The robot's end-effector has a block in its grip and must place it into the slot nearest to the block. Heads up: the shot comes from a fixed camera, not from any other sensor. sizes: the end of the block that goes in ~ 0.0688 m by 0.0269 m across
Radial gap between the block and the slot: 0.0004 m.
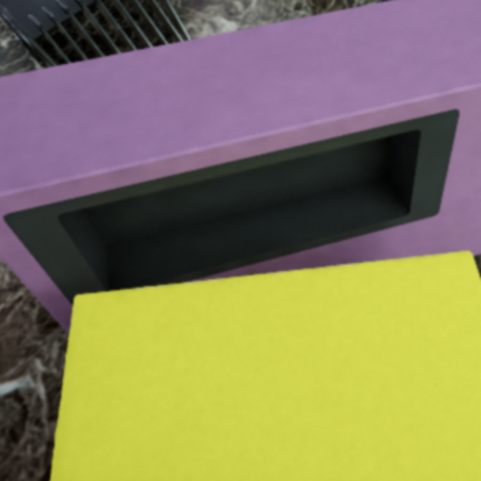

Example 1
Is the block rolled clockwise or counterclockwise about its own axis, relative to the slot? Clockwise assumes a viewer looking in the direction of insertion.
Clockwise
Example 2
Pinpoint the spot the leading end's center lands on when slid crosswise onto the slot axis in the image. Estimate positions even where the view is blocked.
[282, 299]
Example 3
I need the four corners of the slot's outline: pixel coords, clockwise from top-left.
[55, 215], [421, 128], [409, 215], [108, 294]
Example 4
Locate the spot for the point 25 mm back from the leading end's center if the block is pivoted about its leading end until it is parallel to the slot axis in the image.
[320, 434]
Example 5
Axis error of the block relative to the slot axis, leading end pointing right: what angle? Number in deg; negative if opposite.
8
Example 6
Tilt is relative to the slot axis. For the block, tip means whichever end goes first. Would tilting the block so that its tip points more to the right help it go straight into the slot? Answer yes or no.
no
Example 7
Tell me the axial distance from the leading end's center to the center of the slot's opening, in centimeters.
2.1 cm
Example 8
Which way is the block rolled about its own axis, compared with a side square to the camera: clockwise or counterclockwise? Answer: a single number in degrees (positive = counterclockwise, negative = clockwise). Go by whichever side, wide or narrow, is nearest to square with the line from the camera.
-1
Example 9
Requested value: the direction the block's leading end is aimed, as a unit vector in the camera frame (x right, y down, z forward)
[-0.16, -0.79, 0.59]
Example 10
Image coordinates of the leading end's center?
[283, 307]
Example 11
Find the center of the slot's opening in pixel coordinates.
[257, 215]
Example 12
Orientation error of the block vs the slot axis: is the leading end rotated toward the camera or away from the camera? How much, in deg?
Away, 1 degree
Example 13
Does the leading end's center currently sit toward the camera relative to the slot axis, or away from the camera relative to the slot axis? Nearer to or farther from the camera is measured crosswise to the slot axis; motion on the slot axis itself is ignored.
Away
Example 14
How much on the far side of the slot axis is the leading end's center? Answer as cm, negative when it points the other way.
0.3
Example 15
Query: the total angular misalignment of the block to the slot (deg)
8 degrees
